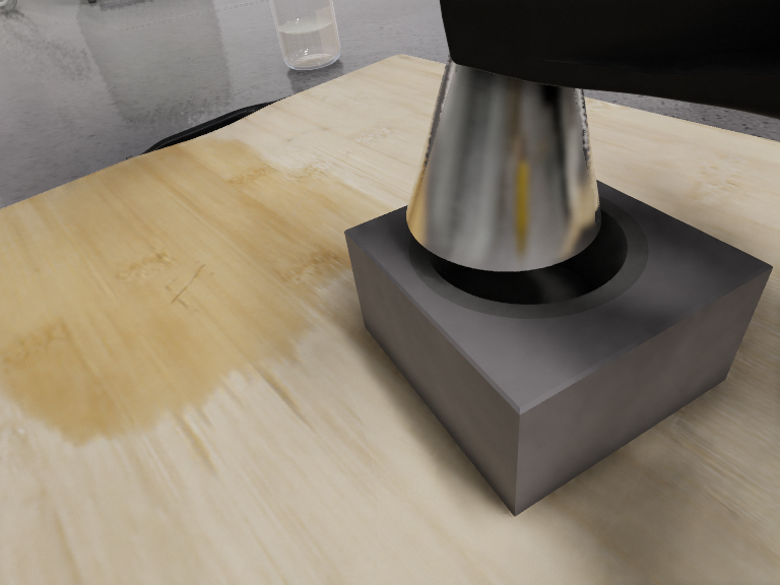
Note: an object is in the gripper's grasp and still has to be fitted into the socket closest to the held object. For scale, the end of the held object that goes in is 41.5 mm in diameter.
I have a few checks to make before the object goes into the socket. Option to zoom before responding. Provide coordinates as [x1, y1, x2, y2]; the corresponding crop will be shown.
[280, 0, 760, 480]
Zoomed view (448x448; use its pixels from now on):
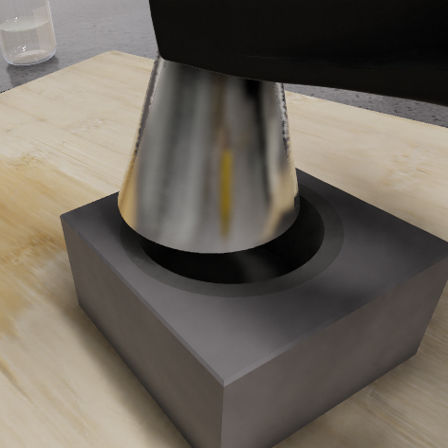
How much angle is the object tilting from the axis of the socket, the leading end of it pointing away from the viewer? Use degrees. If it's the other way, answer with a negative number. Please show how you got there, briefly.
If it were straight, the object would be seen about 58° from end-on
It's seen about 56° from end-on
Its top leans 58 - 56 = 2° toward the viewer, so its leading end points away from the viewer
Final answer: 2
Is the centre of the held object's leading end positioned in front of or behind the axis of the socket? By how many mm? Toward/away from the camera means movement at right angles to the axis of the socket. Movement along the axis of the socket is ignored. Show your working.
Leading end at (206, 197), socket at (226, 223)
Gap along the axis ≈ 5.9 mm
Pushed straight in, it lands at (206, 218)
Its miss has a component of 5.3 px away from the viewer
Scale that way ≈ 2.4 px/mm
Offset = 5.3 / 2.4 = 2.2 mm
Final answer: Behind, 2.2 mm
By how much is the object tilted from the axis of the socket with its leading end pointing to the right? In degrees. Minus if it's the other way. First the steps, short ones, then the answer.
Leading end at (206, 197)
20 mm back along its center line: (211, 116)
If it were straight, that would be at (207, 115)
The difference has a component of 4.7 px to the right
At about 4.91 px/mm, that's 4.7 / 4.91 = 1.0 mm
Its top leans asin(1.0 / 20) = 3° that way, so its leading end points to the left
Final answer: -3
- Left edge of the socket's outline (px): (137, 223)
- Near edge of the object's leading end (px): (203, 253)
